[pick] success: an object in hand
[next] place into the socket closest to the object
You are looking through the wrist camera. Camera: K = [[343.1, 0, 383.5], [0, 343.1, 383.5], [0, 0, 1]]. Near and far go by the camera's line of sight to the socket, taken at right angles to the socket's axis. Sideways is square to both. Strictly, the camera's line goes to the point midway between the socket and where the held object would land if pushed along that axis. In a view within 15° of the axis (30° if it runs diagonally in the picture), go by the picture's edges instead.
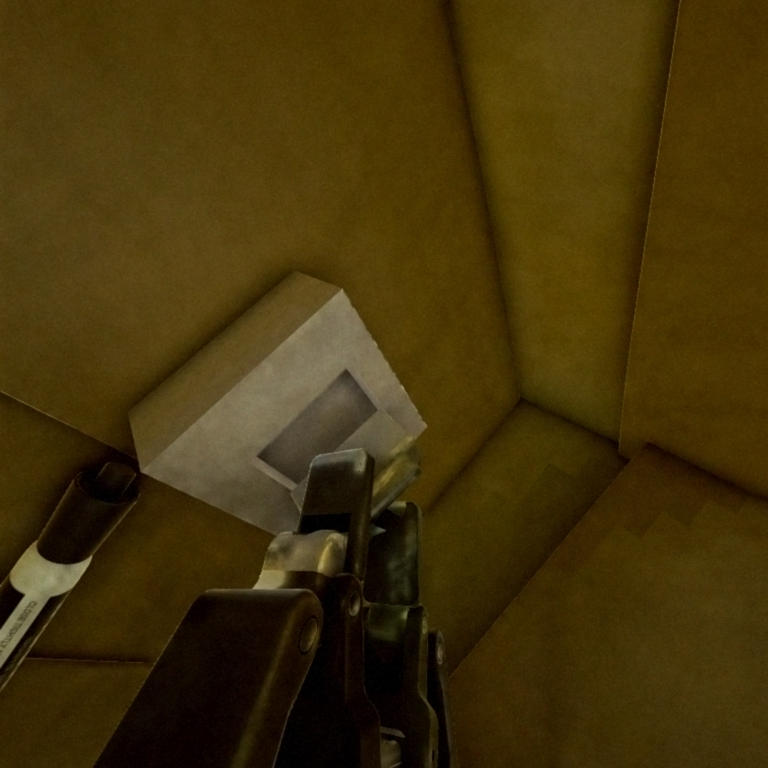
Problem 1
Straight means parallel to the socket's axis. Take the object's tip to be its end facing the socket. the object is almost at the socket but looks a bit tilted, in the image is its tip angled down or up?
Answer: its tip is angled up.
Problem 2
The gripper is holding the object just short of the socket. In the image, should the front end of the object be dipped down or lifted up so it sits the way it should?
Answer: down
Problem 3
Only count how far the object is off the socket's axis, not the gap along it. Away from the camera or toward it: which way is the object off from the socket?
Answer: away
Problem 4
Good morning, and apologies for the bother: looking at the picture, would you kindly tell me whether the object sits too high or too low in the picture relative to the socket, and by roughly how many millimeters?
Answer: Too low, by 1.3 mm
